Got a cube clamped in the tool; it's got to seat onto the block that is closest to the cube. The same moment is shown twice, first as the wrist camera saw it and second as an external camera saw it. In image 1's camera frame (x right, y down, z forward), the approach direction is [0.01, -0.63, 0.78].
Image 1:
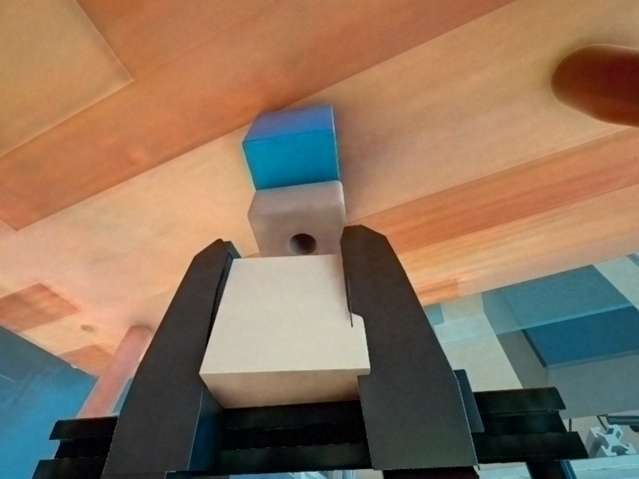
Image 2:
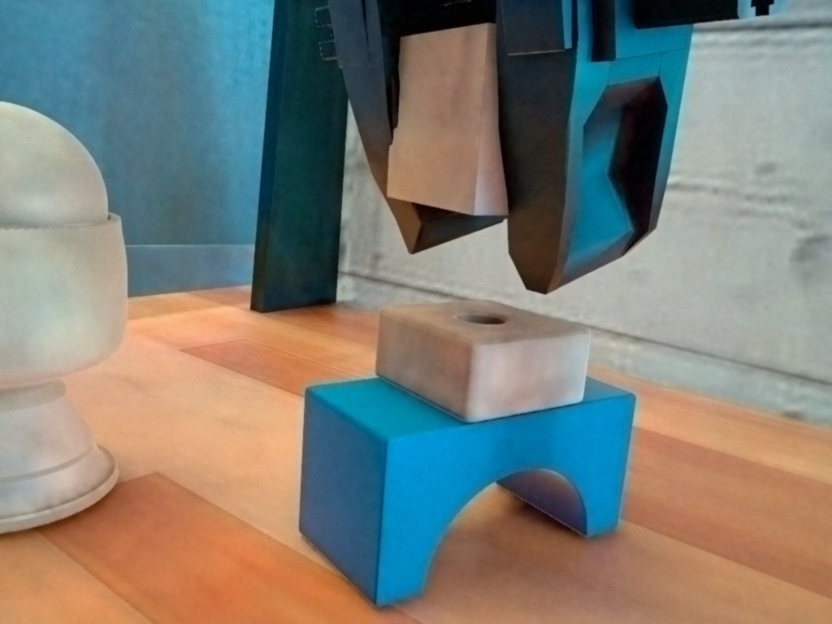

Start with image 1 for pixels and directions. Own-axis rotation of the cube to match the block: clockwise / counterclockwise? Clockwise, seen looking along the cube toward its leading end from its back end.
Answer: counterclockwise

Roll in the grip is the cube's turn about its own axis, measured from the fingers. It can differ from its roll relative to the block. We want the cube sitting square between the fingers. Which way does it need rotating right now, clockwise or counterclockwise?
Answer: It needs rotating counterclockwise, by 6°.

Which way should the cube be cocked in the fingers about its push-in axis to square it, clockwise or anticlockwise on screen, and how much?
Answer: anticlockwise, 6°

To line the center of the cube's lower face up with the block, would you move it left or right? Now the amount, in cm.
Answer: left, 0.01 cm
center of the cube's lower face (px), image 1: (298, 293)
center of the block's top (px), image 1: (302, 244)
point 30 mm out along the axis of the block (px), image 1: (296, 321)
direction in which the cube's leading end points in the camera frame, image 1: [-0.01, -0.65, 0.76]
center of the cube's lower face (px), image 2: (493, 205)
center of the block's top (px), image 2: (483, 317)
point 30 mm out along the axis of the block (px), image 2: (498, 155)
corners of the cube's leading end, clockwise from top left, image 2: (386, 196), (507, 198), (608, 215), (473, 215)
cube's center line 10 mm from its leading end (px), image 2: (497, 150)
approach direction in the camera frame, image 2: [-0.07, 0.98, 0.20]
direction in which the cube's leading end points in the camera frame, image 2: [-0.06, 0.97, 0.23]
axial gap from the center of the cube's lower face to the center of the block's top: 2.09 cm
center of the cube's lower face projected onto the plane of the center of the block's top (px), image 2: (482, 317)
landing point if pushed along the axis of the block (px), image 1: (302, 245)

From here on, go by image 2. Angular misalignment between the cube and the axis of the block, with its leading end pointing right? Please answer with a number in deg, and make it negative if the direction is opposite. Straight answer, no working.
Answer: 1
